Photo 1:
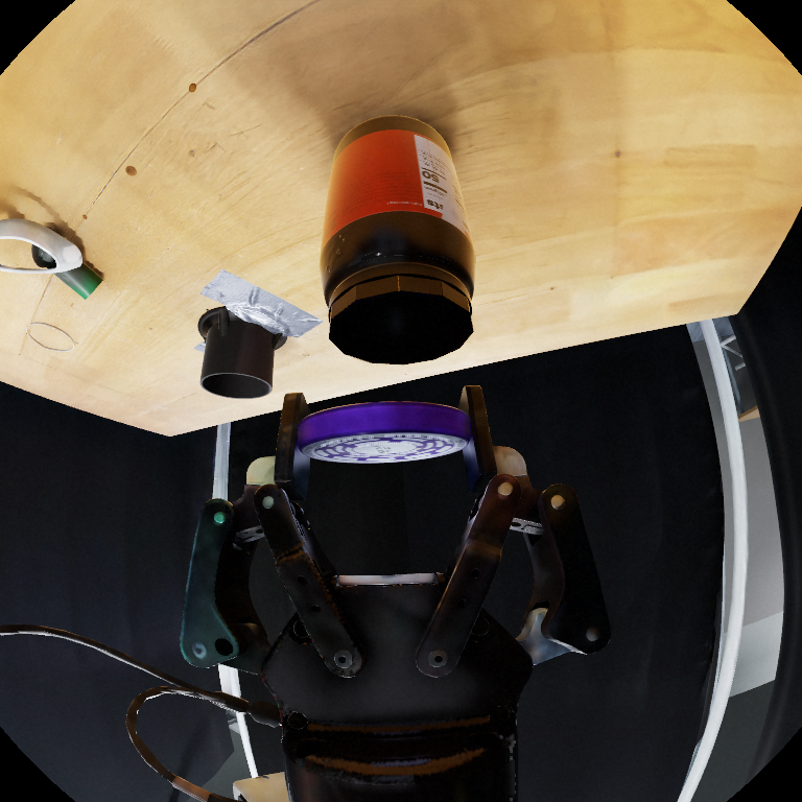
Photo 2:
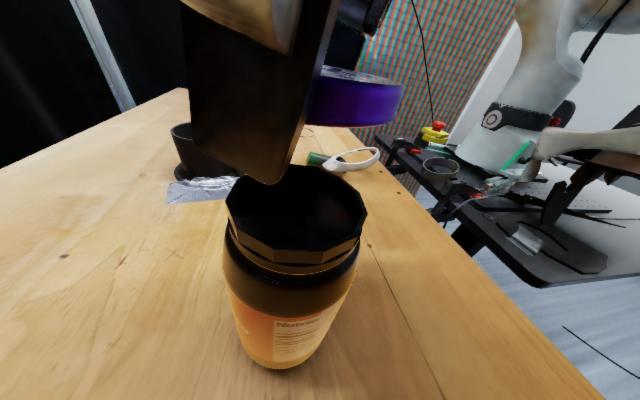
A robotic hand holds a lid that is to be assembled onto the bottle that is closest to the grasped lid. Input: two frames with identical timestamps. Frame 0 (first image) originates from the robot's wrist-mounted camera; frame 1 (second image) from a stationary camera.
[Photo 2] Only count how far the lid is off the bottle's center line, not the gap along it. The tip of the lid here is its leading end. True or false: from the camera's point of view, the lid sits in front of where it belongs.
False
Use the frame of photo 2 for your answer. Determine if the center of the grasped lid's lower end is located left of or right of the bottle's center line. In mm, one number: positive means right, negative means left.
-3.7
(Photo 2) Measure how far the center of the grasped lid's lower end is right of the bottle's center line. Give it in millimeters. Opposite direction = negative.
-3.7
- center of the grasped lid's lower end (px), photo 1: (383, 427)
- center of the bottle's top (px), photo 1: (401, 334)
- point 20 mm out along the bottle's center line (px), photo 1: (404, 379)
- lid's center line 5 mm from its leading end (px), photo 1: (384, 440)
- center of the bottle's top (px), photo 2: (300, 195)
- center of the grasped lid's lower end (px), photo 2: (302, 96)
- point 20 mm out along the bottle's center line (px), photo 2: (306, 153)
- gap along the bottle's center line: 36.9 mm
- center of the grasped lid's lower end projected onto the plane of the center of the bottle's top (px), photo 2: (293, 182)
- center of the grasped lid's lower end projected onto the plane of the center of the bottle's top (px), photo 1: (380, 343)
